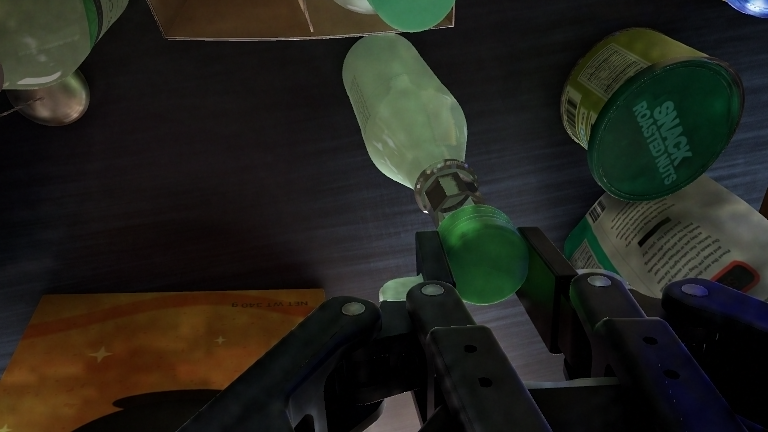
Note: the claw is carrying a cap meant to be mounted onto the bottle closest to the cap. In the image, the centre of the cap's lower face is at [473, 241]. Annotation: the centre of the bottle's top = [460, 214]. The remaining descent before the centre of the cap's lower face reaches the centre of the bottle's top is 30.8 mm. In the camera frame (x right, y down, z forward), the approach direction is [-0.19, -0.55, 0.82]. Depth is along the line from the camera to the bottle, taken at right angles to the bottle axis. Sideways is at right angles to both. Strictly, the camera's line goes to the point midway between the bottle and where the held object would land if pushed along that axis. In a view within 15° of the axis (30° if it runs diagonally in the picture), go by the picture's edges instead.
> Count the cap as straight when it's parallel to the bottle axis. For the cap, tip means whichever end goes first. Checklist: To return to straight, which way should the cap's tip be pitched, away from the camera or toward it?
The tip should be pitched 15° toward the camera.

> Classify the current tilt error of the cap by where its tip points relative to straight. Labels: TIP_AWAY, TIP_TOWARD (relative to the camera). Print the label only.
TIP_AWAY

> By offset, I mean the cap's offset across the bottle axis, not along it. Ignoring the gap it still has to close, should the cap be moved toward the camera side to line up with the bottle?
No

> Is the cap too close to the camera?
Yes.

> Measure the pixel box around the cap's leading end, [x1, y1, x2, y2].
[432, 203, 513, 278]

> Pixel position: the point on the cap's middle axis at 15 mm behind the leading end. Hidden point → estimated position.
[484, 262]

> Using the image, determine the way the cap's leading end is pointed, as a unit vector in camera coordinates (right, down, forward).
[-0.06, -0.35, 0.93]

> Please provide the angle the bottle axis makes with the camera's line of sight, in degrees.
38°

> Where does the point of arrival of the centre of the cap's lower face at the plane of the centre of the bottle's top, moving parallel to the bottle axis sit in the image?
[445, 191]

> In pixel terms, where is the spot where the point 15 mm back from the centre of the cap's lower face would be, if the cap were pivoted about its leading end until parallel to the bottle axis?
[490, 271]

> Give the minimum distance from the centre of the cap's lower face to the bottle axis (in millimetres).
12.4 mm
